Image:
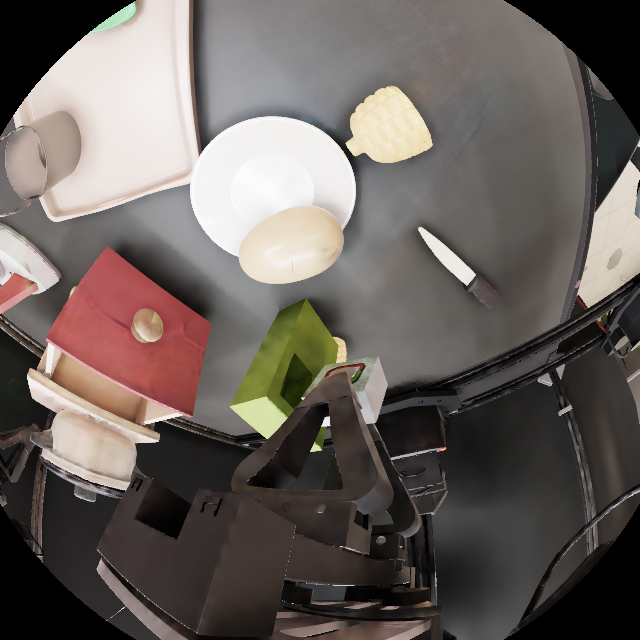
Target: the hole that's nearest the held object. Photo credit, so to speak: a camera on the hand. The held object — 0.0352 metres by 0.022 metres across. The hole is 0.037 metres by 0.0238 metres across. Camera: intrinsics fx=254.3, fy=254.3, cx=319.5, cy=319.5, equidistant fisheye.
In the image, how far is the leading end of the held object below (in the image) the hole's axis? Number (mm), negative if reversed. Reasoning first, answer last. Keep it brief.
Leading end at [320, 394], hole at [298, 383]
Gap along the axis ≈ 12.6 mm
Pushed straight in, it lands at [302, 399]
Its miss has a component of 16.3 px toward the bottom of the picture
Scale that way ≈ 1.6 px/mm
Offset = 16.3 / 1.6 = 10.2 mm
Answer: +10.2
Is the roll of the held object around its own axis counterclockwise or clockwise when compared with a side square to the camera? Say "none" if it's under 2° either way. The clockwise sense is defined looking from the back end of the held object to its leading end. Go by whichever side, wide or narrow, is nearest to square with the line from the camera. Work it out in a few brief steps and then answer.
Across its leading end, its midline runs from [313, 380] to [326, 407]
Square to the camera, that would run from [318, 377] to [321, 411]
So it's rolled about 33° counterclockwise
Answer: counterclockwise
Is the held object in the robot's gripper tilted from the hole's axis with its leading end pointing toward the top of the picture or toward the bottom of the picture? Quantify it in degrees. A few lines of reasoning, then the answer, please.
Leading end at [320, 394]
30 mm back along its center line: [367, 388]
If it were straight, that would be at [366, 380]
The difference has a component of 8.4 px toward the bottom of the picture
At about 1.81 px/mm, that's 8.4 / 1.81 = 4.6 mm
Its back end leans asin(4.6 / 30) = 9° that way, so its leading end points toward the top of the picture
Answer: up, 9°
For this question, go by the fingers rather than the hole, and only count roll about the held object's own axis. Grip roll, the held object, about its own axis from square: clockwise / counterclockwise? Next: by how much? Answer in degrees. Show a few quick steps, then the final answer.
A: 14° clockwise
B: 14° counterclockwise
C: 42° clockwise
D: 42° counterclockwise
Across its leading end, its midline runs from [313, 380] to [326, 407]
Square in the fingers, that would run from [311, 382] to [327, 405]
So it's rolled about 14° clockwise
Answer: A
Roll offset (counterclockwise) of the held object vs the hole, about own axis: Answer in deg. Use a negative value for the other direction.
-15
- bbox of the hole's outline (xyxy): [278, 351, 313, 418]
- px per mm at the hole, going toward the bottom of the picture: 1.6
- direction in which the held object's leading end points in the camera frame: [-0.85, 0.23, 0.48]
